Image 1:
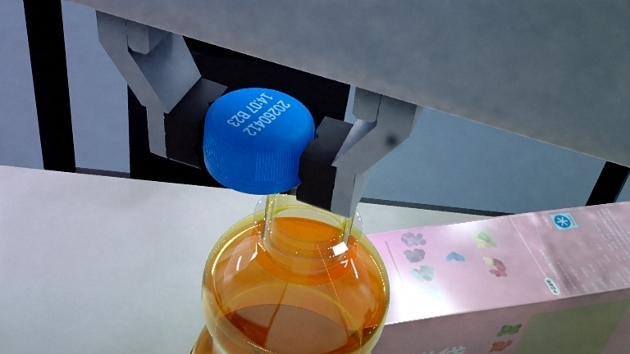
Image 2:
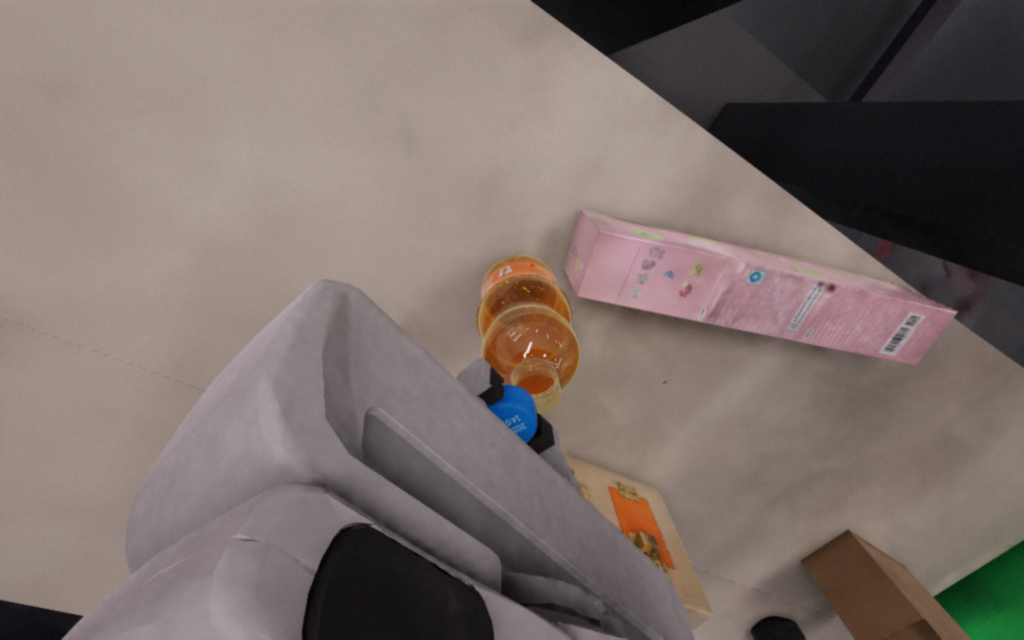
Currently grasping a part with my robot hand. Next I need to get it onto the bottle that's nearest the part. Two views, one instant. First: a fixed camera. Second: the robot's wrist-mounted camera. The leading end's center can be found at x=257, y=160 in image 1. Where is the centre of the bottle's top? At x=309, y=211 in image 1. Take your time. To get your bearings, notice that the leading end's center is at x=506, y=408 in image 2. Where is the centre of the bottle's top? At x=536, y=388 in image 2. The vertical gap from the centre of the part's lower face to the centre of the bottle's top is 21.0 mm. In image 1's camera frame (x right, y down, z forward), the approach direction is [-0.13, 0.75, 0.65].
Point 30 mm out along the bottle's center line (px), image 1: x=323, y=129
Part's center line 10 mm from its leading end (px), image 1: x=260, y=130
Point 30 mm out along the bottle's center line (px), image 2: x=542, y=426
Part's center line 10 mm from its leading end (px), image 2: x=507, y=421
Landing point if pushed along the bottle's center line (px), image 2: x=505, y=382
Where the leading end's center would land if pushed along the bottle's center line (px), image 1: x=251, y=217

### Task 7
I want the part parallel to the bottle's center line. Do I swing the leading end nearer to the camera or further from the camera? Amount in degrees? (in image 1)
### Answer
0 degrees

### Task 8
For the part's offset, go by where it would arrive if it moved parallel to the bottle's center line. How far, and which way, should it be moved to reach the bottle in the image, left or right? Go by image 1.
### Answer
16.0 mm right

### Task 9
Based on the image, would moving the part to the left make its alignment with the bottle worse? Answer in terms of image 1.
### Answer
Yes

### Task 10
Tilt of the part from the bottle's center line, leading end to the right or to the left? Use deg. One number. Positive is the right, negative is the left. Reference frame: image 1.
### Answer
1

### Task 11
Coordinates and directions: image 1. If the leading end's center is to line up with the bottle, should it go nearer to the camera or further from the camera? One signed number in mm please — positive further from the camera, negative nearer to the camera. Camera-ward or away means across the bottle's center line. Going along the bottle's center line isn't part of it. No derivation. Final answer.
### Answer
5.4

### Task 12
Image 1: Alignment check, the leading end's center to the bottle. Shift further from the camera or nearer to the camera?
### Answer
Further
